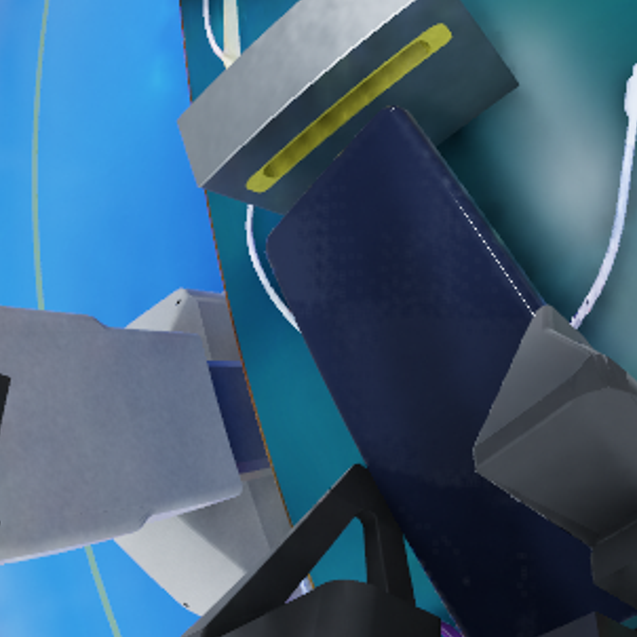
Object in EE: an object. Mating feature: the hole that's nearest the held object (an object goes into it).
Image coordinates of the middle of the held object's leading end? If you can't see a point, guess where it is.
(326, 176)

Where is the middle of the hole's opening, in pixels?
(342, 111)

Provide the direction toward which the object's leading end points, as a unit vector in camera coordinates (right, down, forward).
[-0.49, -0.78, 0.39]

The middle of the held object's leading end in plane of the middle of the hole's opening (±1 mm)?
no

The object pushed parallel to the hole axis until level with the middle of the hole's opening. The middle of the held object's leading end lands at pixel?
(311, 144)

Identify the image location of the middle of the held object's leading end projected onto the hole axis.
(359, 142)

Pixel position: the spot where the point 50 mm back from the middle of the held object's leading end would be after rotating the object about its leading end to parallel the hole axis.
(388, 298)

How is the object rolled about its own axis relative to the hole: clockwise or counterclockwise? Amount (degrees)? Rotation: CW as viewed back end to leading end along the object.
counterclockwise, 7°

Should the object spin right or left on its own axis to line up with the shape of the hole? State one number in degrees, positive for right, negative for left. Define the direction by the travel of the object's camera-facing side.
7

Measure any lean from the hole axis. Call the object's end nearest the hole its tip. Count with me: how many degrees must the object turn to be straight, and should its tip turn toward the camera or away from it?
6 degrees, toward the camera.

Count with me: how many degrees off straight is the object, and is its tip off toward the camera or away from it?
6 degrees, away from the camera.

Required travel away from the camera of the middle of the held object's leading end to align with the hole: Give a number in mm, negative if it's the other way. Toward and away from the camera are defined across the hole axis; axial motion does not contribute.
-9
